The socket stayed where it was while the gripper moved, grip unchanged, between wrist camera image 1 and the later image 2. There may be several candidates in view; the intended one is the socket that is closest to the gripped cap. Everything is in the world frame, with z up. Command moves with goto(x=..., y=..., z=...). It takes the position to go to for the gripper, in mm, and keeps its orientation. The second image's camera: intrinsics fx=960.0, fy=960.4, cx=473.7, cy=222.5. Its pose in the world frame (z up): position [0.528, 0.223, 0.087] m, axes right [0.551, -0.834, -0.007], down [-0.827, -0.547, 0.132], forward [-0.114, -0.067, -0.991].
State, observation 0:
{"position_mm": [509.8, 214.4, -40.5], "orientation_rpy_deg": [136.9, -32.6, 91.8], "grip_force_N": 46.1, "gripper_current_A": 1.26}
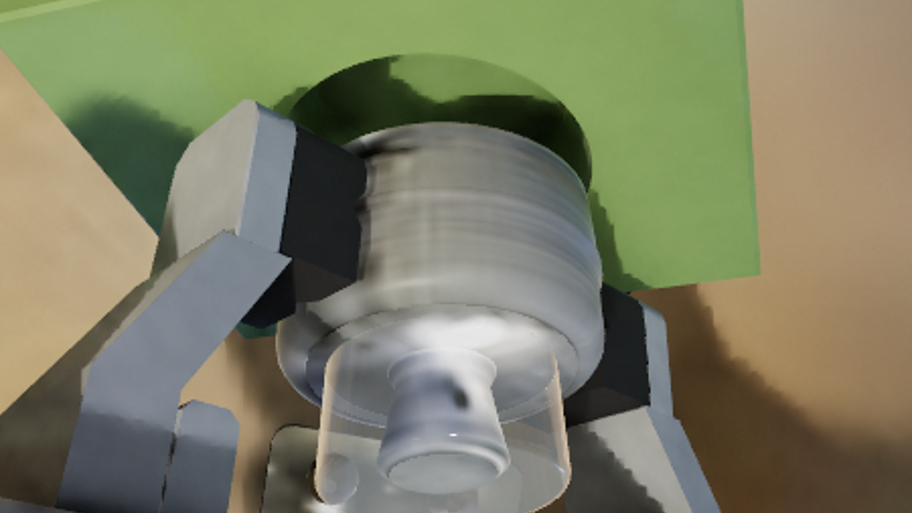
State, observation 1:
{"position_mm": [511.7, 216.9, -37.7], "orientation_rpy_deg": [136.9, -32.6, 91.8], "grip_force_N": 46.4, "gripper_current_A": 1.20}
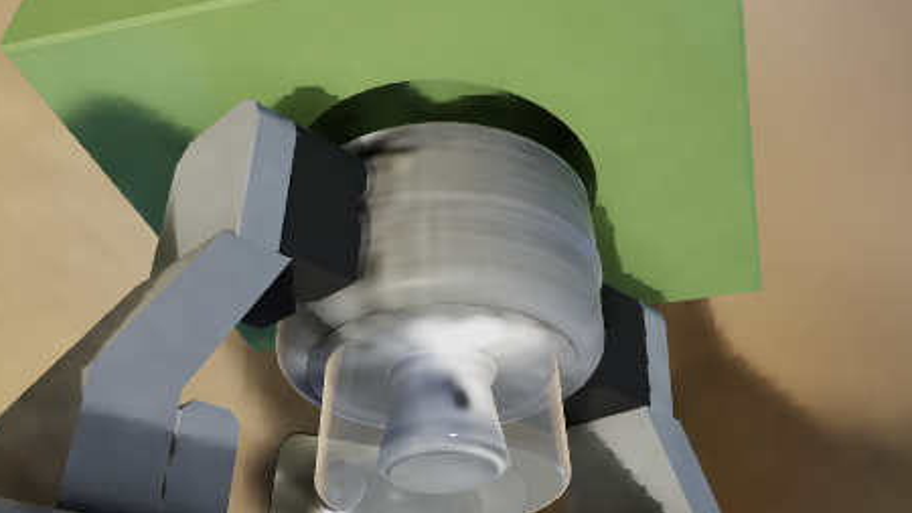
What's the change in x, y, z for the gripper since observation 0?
[1.9, 2.5, 2.8]
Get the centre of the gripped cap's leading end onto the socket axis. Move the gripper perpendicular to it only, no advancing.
goto(x=511.5, y=216.4, z=-38.1)
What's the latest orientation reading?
[136.9, -32.6, 91.8]
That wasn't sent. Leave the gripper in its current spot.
goto(x=511.7, y=216.9, z=-37.7)
